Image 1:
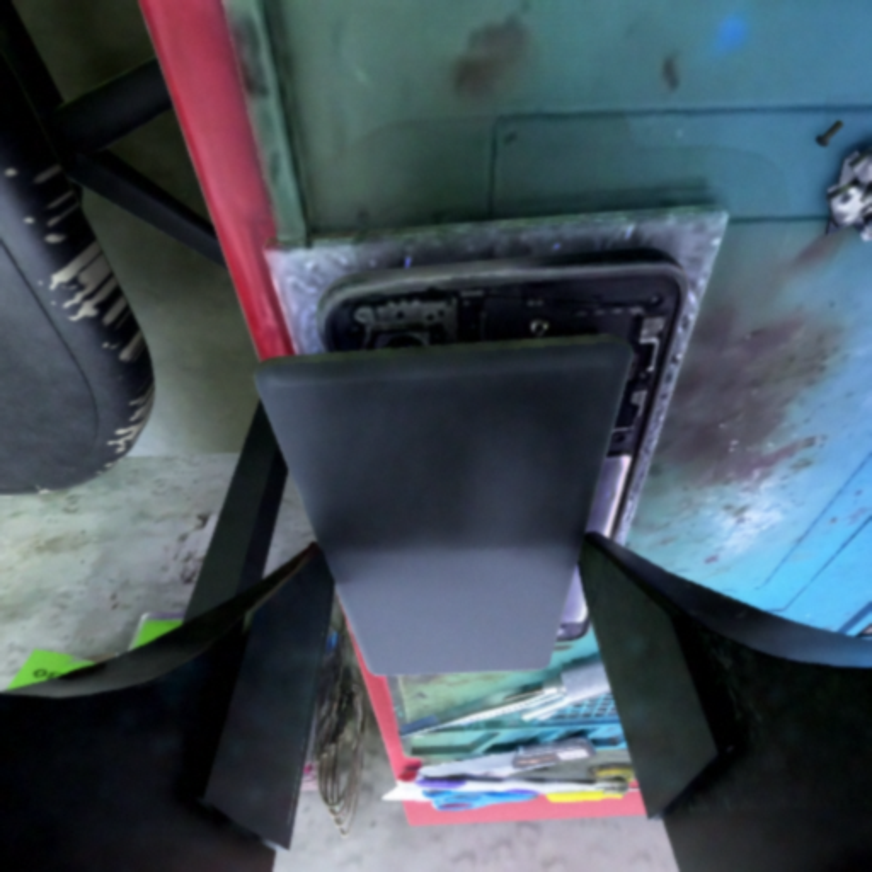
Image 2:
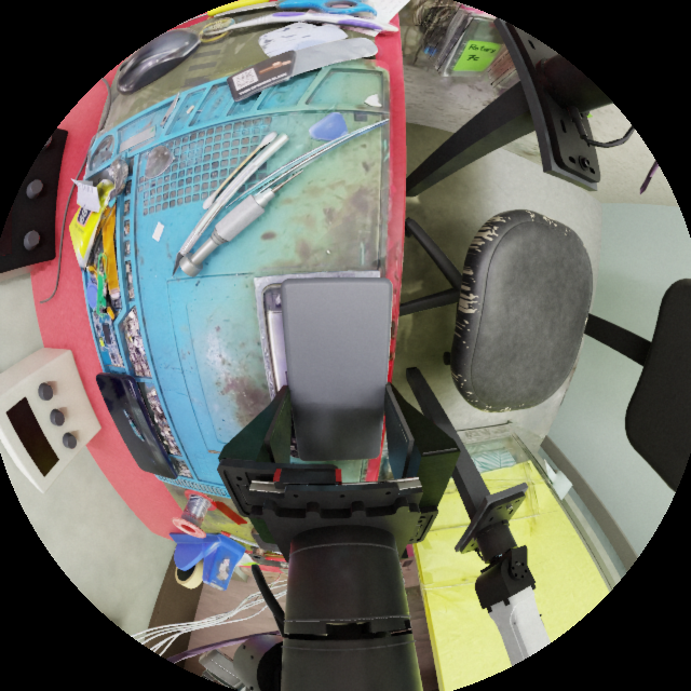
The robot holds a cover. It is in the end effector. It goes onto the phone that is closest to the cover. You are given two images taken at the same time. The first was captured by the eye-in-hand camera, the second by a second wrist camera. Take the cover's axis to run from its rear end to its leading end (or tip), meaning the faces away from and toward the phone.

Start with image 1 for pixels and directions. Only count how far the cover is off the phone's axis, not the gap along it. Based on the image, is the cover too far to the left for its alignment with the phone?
Yes
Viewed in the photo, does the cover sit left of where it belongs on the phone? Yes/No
Yes
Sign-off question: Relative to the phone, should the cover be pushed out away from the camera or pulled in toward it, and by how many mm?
Out away from the camera, 11.0 mm
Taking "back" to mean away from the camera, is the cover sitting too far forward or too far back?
too far forward
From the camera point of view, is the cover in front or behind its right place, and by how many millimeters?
In front, 11.0 mm
